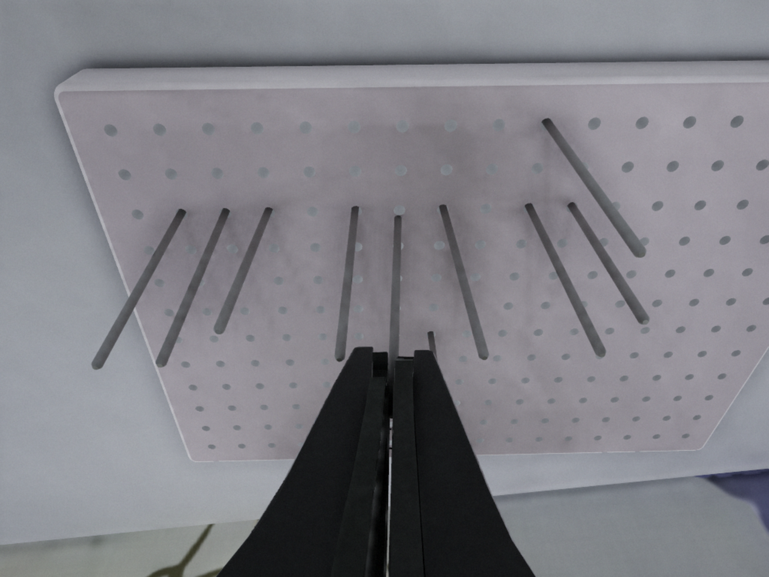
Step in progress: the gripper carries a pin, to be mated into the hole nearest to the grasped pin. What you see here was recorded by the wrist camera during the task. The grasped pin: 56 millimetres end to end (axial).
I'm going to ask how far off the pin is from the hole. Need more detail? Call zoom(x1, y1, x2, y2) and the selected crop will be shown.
zoom(330, 190, 440, 300)
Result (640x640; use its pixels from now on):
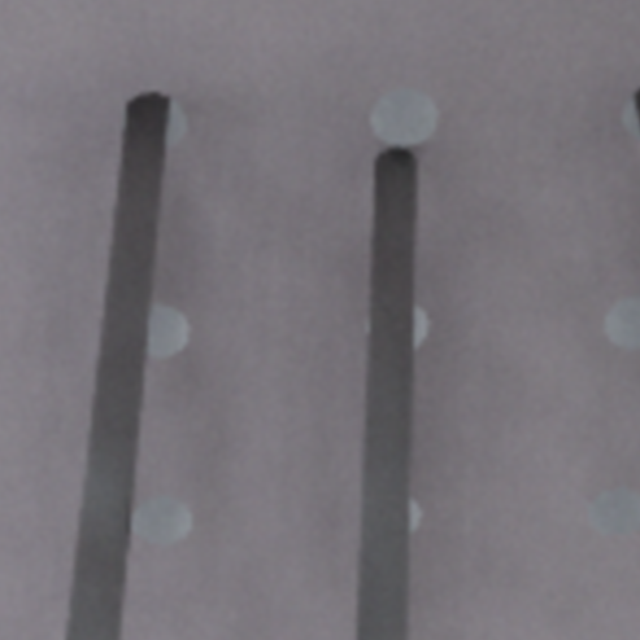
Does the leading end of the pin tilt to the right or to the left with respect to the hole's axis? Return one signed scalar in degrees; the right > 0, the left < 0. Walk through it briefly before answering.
Leading end at [396, 157]
20 mm back along its center line: [386, 466]
If it were straight, that would be at [421, 455]
The difference has a component of 35.4 px to the left
At about 29.08 px/mm, that's 35.4 / 29.08 = 1.2 mm
Its tail end leans asin(1.2 / 20) = 3° that way, so its leading end points to the right
Answer: 3
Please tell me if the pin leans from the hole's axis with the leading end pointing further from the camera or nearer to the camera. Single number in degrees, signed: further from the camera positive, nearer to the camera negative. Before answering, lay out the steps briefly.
If it were straight, the pin would be seen about 30° from end-on
It's seen about 32° from end-on
Its tail end leans 32 - 30 = 2° further from the camera, so its leading end points nearer to the camera
Answer: -2
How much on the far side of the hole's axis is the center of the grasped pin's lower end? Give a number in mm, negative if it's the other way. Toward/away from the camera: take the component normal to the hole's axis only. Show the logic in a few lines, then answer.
Leading end at [396, 157], hole at [404, 117]
Gap along the axis ≈ 0.4 mm
Pushed straight in, it lands at [395, 152]
Its miss has a component of 34.6 px further from the camera
Scale that way ≈ 22.29 px/mm
Offset = 34.6 / 22.29 = 1.6 mm
Answer: 1.6
